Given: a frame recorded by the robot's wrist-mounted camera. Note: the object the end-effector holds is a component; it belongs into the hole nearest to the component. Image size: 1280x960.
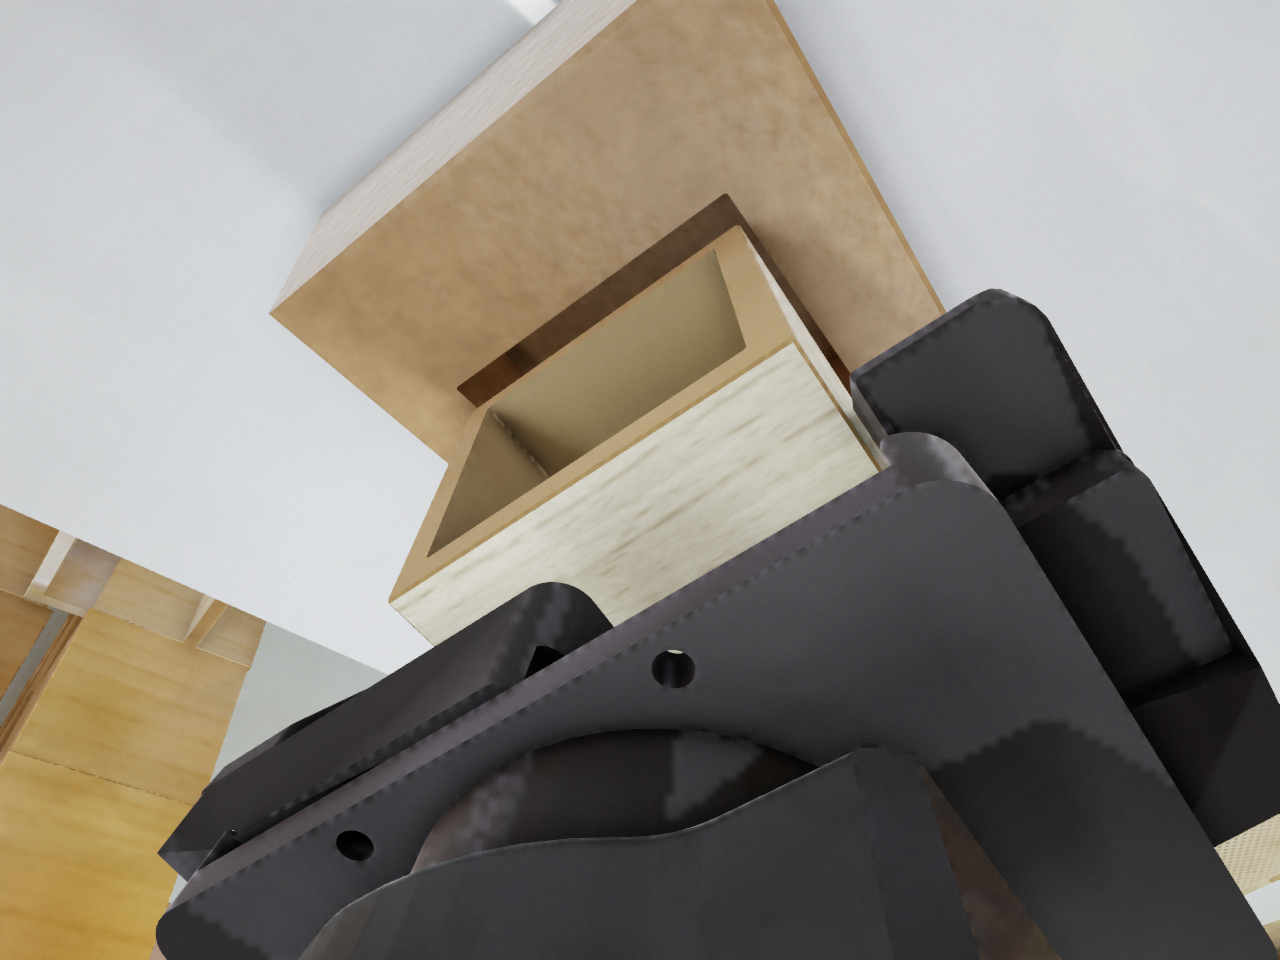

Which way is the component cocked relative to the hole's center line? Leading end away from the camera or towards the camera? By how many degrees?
Away, 12°

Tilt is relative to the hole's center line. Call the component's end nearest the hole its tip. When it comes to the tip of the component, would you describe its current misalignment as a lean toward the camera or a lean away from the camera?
Away

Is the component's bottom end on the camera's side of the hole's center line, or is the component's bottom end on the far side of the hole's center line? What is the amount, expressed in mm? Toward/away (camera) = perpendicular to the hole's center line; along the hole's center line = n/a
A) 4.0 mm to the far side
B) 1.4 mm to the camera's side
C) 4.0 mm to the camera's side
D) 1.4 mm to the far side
A

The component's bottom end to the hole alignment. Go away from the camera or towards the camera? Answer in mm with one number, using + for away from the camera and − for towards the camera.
-4.0

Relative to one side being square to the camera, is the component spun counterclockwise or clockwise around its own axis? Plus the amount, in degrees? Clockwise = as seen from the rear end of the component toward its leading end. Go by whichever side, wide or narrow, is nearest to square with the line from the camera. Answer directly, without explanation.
Counterclockwise, 28°

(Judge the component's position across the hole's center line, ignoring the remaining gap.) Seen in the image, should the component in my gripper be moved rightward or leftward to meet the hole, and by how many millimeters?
Leftward, 1.1 mm

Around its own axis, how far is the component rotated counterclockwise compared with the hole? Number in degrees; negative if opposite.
-1

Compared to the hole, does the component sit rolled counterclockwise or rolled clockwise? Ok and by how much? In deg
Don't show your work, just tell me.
Clockwise, 1°

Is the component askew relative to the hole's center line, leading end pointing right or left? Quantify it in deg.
Right, 2°

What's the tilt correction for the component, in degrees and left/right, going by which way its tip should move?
2° left

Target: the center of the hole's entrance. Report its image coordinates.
[678, 406]

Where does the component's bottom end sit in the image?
[690, 445]

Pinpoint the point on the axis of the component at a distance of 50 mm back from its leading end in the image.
[702, 545]

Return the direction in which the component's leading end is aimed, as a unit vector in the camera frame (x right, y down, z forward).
[0.00, -0.47, 0.88]

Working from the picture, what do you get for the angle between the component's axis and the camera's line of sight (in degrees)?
26°

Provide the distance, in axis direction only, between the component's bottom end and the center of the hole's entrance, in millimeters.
13.0 mm

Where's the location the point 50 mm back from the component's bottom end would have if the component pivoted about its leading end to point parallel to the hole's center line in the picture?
[718, 580]

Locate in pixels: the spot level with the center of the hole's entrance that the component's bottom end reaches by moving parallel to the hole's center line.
[684, 416]

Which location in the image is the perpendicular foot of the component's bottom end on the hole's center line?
[684, 434]
